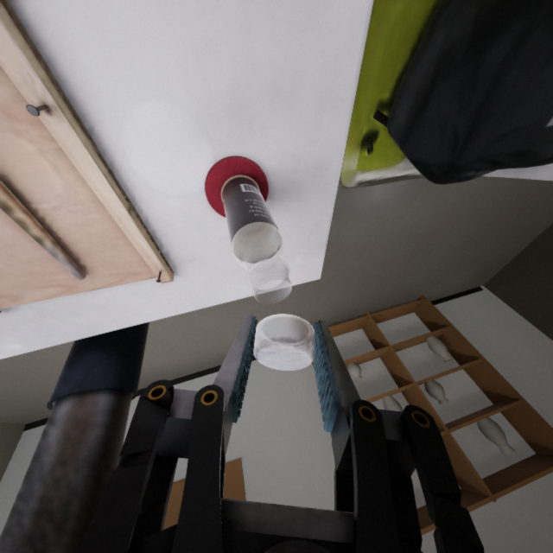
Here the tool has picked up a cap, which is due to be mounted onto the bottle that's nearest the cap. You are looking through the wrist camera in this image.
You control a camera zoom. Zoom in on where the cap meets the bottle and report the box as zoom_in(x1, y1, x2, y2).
zoom_in(210, 220, 360, 370)
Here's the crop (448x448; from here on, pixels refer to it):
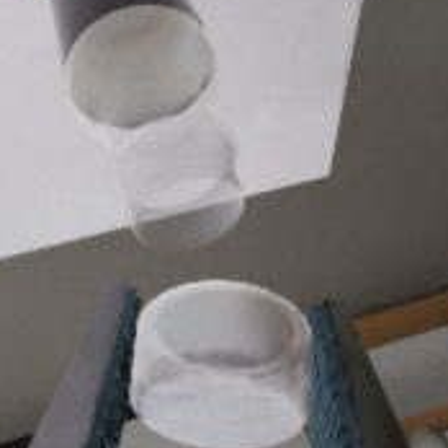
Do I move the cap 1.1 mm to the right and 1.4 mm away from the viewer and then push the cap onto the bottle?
No. That move goes the wrong way. Tilt the cap's back end 18.8° to the right and 11.0° away from the viewer, pivoting on its leading end. Move the cap 1.1 mm to the right and 1.4 mm toward the viewer. Then push it straight on.
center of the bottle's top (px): [187, 208]
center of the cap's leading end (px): [223, 332]
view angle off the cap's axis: 57.2°
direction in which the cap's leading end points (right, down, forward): [0.09, -0.66, 0.75]
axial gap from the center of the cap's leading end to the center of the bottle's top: 37.8 mm
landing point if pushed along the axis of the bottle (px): [184, 212]
